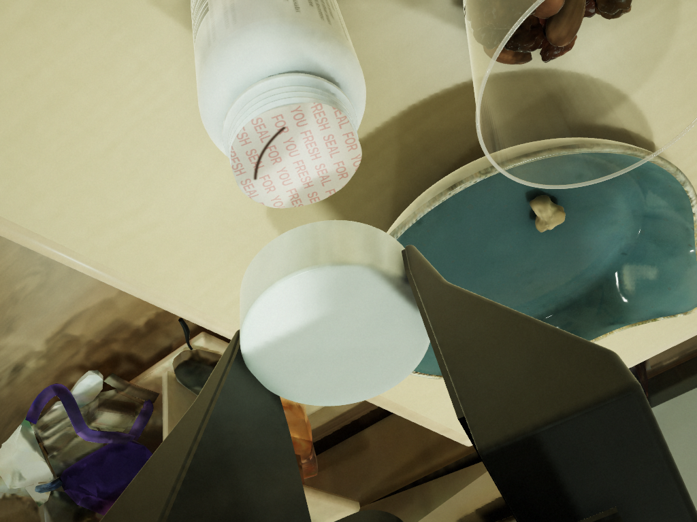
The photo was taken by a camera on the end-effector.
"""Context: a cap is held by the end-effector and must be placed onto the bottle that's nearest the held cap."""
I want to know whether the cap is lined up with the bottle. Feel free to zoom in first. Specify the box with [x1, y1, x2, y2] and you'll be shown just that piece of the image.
[160, 0, 580, 420]
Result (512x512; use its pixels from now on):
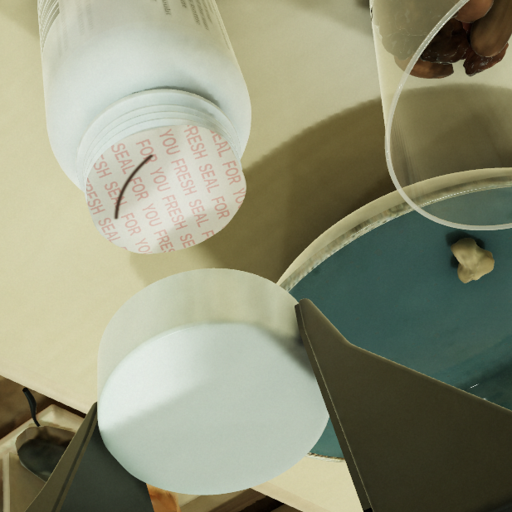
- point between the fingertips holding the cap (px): (216, 374)
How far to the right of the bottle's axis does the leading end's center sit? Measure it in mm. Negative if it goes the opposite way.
0.5
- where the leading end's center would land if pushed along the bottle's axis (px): (177, 226)
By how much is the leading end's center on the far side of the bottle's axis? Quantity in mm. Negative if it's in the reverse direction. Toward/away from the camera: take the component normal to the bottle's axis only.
9.9
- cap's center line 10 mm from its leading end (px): (213, 391)
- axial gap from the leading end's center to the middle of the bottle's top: 40.3 mm
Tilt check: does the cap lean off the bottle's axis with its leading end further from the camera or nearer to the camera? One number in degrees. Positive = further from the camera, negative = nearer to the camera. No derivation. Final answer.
14
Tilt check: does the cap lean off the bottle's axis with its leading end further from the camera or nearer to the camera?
further
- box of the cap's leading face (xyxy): [97, 267, 314, 438]
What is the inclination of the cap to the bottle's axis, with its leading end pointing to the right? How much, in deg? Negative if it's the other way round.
2
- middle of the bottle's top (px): (168, 195)
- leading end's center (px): (207, 359)
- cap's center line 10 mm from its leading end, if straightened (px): (216, 399)
